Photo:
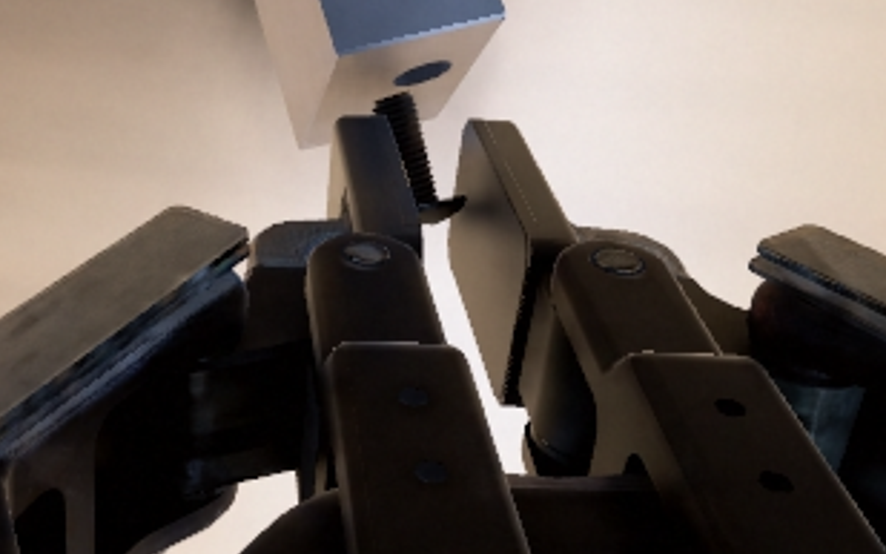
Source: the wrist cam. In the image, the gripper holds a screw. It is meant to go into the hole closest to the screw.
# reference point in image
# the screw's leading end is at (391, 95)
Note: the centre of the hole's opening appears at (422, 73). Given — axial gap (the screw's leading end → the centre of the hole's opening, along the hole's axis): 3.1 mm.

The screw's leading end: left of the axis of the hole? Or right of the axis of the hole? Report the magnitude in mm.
Left, 5.0 mm

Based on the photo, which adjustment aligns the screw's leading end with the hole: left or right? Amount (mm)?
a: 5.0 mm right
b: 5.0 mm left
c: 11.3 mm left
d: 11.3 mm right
a

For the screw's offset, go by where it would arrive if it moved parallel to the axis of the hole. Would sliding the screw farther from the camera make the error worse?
No

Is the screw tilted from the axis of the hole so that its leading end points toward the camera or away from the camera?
Toward

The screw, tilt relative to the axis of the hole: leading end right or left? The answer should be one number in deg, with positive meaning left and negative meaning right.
-4

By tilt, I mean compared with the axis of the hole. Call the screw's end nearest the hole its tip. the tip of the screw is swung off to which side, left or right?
right
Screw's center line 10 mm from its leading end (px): (408, 166)
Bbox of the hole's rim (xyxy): [393, 61, 452, 86]
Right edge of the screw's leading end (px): (413, 89)
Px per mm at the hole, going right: 7.2
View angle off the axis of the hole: 74°
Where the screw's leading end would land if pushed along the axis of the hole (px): (384, 74)
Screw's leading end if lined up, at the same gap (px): (429, 94)
